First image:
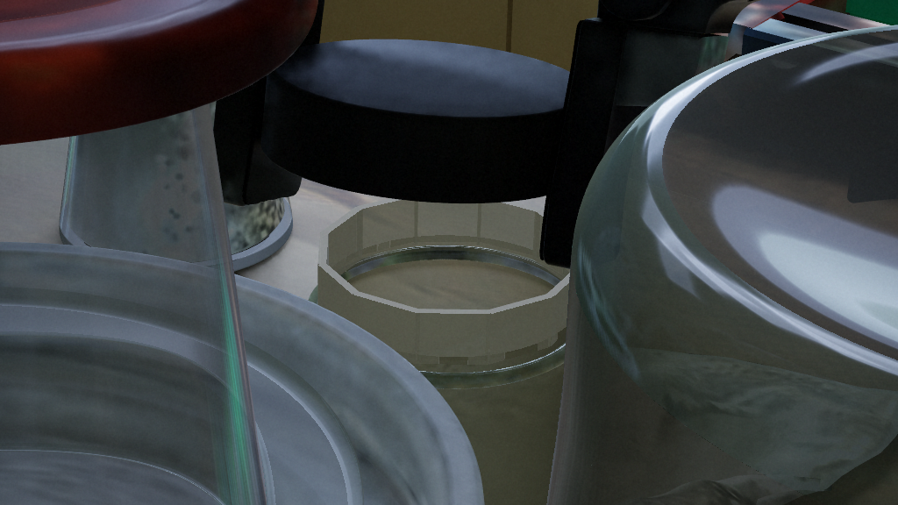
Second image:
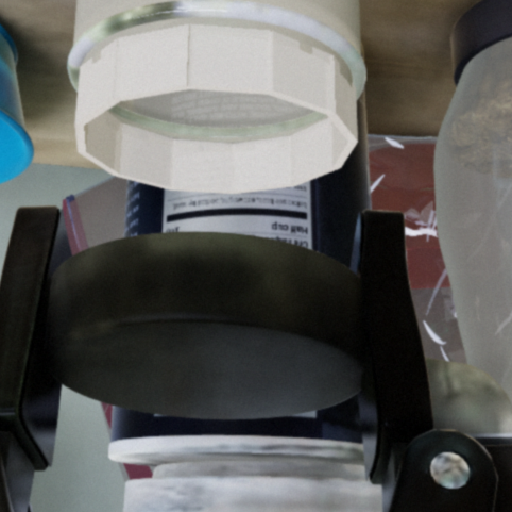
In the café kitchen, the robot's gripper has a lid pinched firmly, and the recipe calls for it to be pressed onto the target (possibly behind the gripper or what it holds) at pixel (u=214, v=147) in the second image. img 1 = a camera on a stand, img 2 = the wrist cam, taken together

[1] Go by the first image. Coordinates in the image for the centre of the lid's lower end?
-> (423, 157)
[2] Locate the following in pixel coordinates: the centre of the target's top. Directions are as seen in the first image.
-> (450, 250)
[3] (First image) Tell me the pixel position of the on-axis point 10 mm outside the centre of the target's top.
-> (452, 195)
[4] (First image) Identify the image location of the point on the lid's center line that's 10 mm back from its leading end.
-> (428, 95)
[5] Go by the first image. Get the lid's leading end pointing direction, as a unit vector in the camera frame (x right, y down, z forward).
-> [-0.09, 0.94, 0.32]
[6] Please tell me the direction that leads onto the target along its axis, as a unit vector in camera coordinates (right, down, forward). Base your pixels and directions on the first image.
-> [-0.03, 0.89, 0.46]
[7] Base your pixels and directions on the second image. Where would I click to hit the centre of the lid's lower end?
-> (208, 297)
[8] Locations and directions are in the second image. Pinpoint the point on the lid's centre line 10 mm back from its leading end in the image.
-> (206, 357)
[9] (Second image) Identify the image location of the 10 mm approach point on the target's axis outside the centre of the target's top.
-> (212, 206)
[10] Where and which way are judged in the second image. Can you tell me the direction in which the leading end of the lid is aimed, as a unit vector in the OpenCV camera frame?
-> [0.03, -0.86, 0.52]
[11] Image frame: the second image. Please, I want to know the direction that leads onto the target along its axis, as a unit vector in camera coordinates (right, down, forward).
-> [0.03, -0.93, 0.38]
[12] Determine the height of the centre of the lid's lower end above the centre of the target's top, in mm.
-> 22
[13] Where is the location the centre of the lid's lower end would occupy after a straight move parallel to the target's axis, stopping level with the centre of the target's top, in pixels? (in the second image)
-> (211, 172)
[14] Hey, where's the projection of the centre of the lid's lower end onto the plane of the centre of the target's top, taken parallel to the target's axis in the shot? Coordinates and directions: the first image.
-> (420, 278)
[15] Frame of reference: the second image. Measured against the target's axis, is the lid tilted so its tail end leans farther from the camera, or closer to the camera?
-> Closer
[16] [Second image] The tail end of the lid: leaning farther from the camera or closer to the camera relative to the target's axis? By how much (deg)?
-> 9 degrees closer
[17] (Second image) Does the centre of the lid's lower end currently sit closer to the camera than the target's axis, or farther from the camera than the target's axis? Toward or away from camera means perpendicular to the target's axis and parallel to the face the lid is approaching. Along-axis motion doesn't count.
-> Farther
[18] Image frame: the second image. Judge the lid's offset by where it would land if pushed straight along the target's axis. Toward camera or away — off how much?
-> 11 mm away from the camera.
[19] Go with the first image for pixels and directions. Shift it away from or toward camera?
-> Away
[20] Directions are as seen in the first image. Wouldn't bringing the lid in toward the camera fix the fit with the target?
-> No
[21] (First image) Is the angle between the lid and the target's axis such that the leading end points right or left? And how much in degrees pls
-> 4 degrees left
